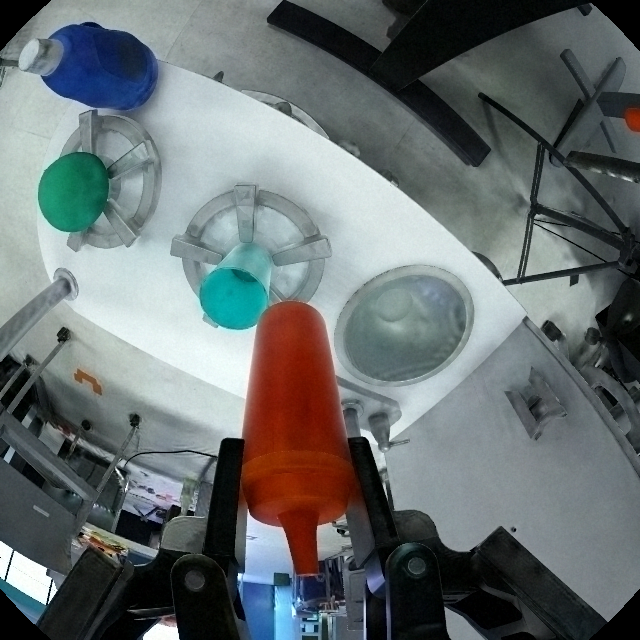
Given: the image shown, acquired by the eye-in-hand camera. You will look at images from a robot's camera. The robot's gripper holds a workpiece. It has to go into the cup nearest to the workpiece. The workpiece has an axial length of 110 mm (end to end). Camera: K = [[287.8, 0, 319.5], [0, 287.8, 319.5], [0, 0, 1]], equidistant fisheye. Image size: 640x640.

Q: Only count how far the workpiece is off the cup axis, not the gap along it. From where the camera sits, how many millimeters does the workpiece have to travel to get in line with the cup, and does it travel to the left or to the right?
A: 37 mm, to the left
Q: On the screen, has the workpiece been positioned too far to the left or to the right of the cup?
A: It has been positioned too far to the right.
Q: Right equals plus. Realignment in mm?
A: -37 mm
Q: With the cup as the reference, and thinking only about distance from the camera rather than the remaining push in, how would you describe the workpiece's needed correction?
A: Further from the camera
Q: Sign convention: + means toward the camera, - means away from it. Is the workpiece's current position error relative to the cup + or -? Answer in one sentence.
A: The error is +.
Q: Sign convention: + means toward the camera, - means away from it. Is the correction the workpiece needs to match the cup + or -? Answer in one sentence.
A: The correction is -.
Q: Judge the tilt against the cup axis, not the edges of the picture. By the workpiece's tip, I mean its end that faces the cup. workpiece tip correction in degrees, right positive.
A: 2
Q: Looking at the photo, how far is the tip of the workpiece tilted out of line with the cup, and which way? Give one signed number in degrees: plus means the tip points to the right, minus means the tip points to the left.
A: -2°
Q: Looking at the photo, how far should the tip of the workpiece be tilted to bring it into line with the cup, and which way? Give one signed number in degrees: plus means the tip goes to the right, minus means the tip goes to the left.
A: 2°
